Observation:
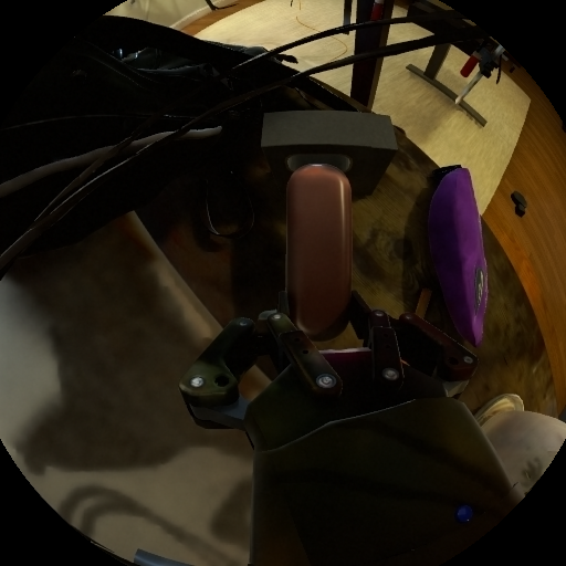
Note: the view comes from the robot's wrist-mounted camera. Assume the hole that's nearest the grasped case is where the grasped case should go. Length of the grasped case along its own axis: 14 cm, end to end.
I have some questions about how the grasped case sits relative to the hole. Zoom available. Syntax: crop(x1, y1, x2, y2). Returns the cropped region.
crop(150, 90, 480, 420)
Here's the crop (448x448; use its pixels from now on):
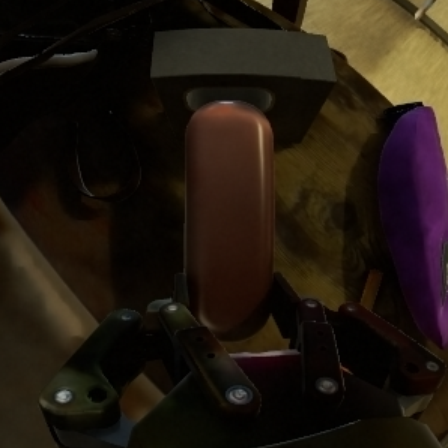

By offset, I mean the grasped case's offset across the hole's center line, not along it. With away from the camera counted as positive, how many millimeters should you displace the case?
14.0 mm

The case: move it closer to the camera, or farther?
Farther
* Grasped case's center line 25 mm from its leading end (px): [229, 143]
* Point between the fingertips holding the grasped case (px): [227, 286]
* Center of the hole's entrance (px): [229, 100]

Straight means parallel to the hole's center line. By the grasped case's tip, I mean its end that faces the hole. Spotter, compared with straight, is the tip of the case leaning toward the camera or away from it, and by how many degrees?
Toward the camera, 6°

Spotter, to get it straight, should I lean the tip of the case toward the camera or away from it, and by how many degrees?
Away from the camera, 6°
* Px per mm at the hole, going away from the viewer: 0.8
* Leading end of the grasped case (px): [228, 104]
